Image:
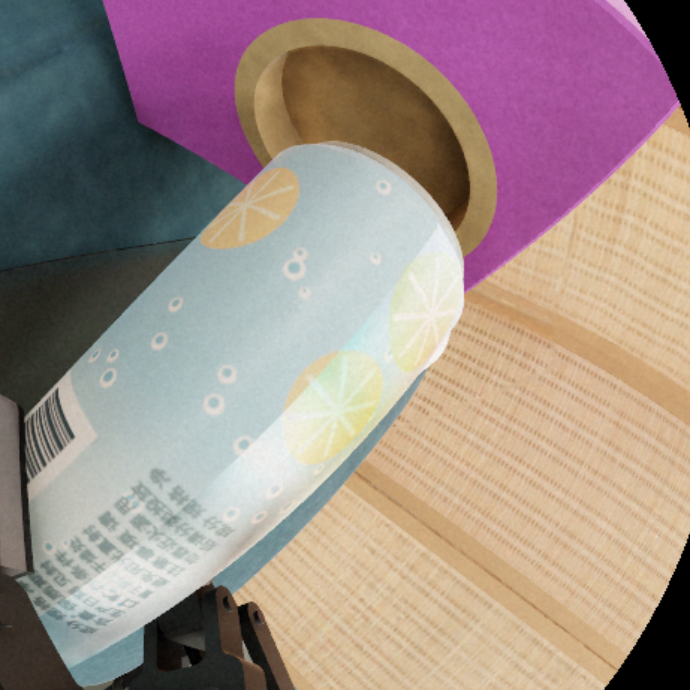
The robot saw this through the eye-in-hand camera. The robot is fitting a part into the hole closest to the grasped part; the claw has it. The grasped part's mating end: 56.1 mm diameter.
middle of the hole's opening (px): (354, 157)
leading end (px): (378, 224)
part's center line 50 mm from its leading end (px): (235, 380)
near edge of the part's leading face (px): (420, 179)
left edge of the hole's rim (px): (254, 92)
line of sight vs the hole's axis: 47°
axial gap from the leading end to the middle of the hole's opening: 11.6 mm
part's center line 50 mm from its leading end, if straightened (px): (251, 392)
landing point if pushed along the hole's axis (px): (397, 195)

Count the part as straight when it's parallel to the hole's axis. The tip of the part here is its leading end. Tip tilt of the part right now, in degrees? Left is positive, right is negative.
-4°

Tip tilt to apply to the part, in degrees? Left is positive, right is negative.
+4°

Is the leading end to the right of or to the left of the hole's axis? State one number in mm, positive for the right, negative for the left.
+14.3

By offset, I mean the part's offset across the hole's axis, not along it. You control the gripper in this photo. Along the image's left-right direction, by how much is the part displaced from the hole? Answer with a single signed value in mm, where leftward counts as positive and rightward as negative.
-14.3 mm

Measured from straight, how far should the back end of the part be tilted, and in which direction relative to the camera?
8°, toward the camera
